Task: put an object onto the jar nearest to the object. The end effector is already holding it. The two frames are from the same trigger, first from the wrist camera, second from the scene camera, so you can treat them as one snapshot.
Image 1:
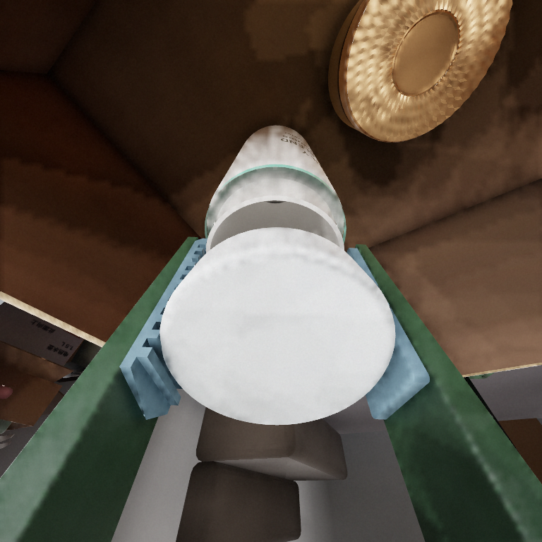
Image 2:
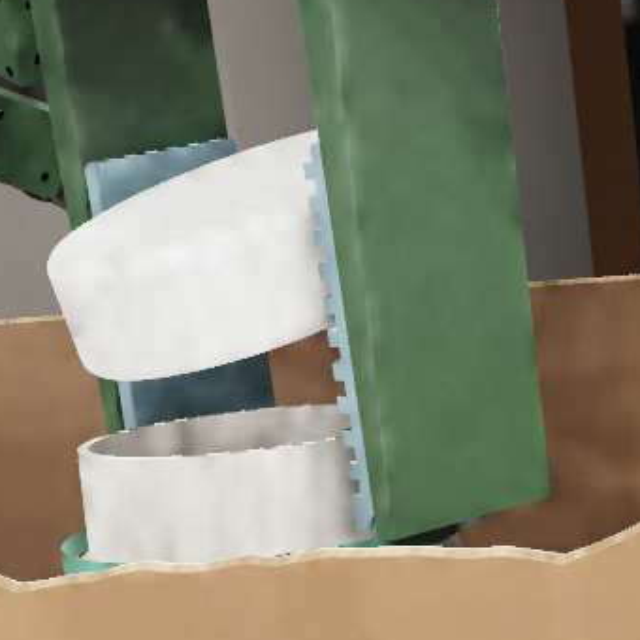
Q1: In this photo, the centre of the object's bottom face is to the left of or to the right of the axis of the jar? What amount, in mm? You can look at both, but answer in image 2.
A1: right, 5 mm
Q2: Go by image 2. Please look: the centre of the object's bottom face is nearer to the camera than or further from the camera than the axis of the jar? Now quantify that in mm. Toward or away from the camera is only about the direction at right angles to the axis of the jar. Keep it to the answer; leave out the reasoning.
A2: further, 4 mm
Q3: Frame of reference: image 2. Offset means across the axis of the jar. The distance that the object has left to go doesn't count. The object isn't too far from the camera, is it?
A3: Yes, it is.
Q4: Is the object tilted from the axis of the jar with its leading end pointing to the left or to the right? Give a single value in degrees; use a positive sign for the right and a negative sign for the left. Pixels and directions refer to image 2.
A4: 13
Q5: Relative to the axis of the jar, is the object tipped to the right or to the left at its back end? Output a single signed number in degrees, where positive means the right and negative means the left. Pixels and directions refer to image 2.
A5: -13
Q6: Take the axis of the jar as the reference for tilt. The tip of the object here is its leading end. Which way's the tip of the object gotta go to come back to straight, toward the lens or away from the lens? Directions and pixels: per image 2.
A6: Toward
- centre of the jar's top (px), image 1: [274, 262]
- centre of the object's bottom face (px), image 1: [275, 314]
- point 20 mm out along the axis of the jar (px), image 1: [274, 313]
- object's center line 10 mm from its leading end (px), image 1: [276, 340]
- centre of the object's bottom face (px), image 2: [271, 303]
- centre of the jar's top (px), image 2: [245, 429]
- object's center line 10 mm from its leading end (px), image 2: [245, 230]
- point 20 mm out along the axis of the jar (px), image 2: [227, 272]
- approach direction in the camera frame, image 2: [0.12, 0.99, 0.06]
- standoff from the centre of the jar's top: 15 mm
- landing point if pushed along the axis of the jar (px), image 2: [285, 421]
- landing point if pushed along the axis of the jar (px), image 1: [275, 277]
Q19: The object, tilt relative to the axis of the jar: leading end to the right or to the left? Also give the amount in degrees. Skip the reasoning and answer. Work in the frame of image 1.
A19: left, 1°
